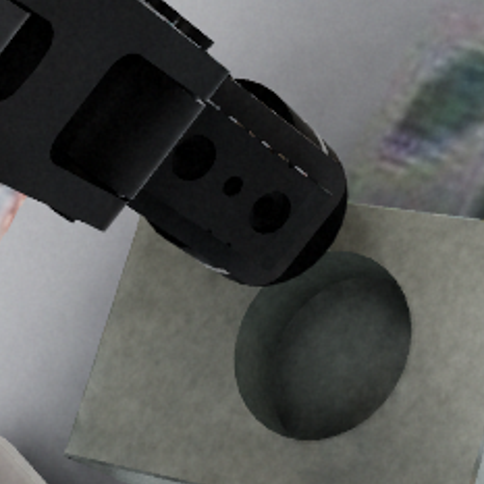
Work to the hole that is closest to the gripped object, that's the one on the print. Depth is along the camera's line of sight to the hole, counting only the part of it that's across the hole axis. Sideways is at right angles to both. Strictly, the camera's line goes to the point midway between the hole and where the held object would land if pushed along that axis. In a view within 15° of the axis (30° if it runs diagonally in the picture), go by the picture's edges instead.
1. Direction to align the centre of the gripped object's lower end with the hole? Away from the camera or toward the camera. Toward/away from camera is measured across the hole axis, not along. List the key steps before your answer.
Leading end at [276, 211], hole at [320, 344]
Gap along the axis ≈ 10.4 mm
Pushed straight in, it lands at [306, 234]
Its miss has a component of 75.7 px away from the camera
Scale that way ≈ 5.06 px/mm
Offset = 75.7 / 5.06 = 15.0 mm
Answer: Toward
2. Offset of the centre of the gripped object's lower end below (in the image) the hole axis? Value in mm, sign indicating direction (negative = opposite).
-13.2
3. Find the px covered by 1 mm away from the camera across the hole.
5.2
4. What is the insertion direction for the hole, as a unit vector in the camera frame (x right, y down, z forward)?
[0.41, 0.29, 0.86]
